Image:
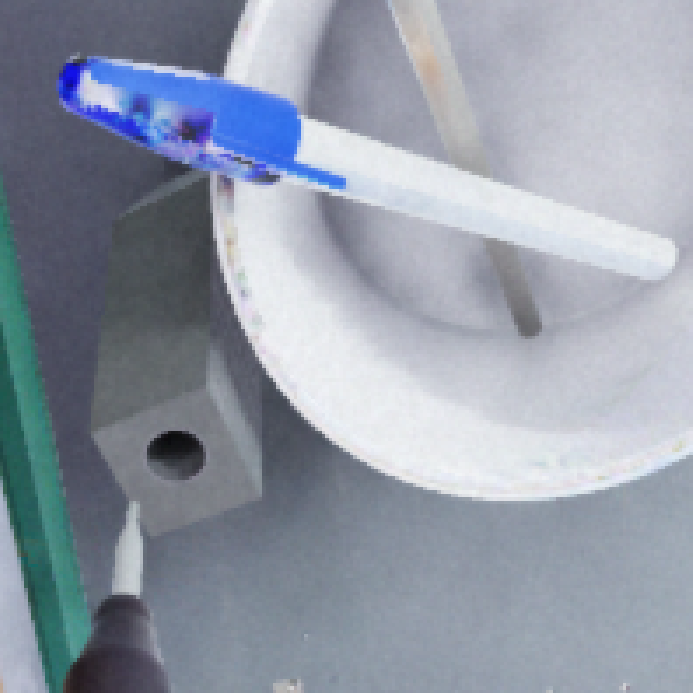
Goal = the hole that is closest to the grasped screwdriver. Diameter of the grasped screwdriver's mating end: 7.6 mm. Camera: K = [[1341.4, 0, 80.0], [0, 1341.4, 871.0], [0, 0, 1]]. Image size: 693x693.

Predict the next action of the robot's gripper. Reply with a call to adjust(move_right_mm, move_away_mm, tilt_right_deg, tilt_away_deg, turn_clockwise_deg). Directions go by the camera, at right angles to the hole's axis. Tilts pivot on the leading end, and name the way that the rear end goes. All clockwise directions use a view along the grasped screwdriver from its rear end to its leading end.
adjust(5.5, -2.8, 0, 15, 0)
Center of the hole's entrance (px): (176, 456)
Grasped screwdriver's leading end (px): (133, 502)
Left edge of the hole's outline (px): (146, 454)
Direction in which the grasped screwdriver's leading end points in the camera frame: [0.06, -0.61, 0.79]
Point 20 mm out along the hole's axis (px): (171, 549)
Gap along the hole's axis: 7 mm
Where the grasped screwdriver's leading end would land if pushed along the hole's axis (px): (136, 470)
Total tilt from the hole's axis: 15.1°
